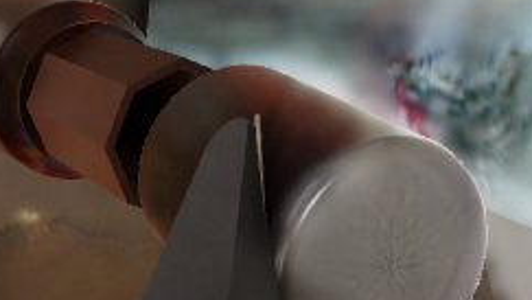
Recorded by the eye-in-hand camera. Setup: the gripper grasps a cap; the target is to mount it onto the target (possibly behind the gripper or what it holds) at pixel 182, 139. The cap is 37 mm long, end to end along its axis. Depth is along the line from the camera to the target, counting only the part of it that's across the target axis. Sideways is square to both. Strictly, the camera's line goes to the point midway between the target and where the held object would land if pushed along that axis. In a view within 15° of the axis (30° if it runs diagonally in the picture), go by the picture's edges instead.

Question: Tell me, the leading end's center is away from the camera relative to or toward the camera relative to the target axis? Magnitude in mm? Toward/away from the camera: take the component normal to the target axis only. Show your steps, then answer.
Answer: Leading end at [235, 167], target at [182, 139]
Gap along the axis ≈ 12.3 mm
Pushed straight on, it lands at [194, 148]
Its miss has a component of 14.9 px away from the camera
Scale that way ≈ 5.98 px/mm
Offset = 14.9 / 5.98 = 2.5 mm
So: Away, 2.5 mm
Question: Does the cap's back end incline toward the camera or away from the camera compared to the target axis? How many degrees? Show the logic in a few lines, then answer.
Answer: If it were straight, the cap would be seen about 32° from end-on
It's seen about 32° from end-on
Its back end leans 32 - 32 = 0°
So: 0 deg
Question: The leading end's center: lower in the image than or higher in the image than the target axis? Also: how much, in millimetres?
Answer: Lower, 0.4 mm
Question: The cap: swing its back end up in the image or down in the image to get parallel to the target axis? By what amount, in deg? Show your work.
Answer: Leading end at [235, 167]
30 mm back along its center line: [353, 241]
If it were straight, that would be at [361, 226]
The difference has a component of 16.5 px down in the image
At about 8.72 px/mm, that's 16.5 / 8.72 = 1.9 mm
Its back end leans asin(1.9 / 30) = 4° that way, so its leading end points up in the image
So: Up, 4 deg
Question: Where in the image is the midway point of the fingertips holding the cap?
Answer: [333, 163]
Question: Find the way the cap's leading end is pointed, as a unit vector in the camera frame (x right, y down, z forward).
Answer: [-0.47, -0.26, 0.84]
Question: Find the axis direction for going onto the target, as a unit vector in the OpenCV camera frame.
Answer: [-0.50, -0.20, 0.84]
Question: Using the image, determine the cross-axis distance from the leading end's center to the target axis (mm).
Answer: 2.5 mm
